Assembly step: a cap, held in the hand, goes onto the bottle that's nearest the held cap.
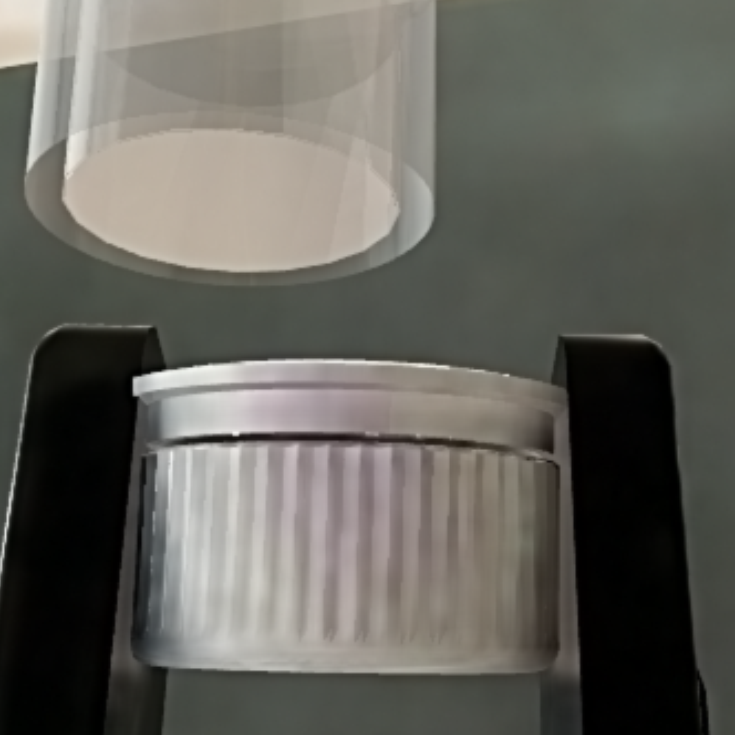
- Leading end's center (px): (351, 388)
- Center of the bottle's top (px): (232, 207)
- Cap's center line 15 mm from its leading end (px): (344, 641)
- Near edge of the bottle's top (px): (229, 129)
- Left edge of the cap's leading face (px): (123, 381)
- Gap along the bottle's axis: 14.3 mm
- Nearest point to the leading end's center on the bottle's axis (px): (221, 413)
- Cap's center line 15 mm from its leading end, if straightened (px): (345, 636)
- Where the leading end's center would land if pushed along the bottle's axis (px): (356, 176)

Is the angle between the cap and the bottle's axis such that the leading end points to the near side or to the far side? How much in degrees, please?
Near side, 11.7°

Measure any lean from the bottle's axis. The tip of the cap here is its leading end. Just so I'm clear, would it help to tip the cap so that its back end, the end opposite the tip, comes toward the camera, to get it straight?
Yes

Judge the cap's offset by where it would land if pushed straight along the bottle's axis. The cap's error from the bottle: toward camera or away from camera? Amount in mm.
Toward camera, 5.5 mm.

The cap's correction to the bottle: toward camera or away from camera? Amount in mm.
Away from camera, 5.5 mm.
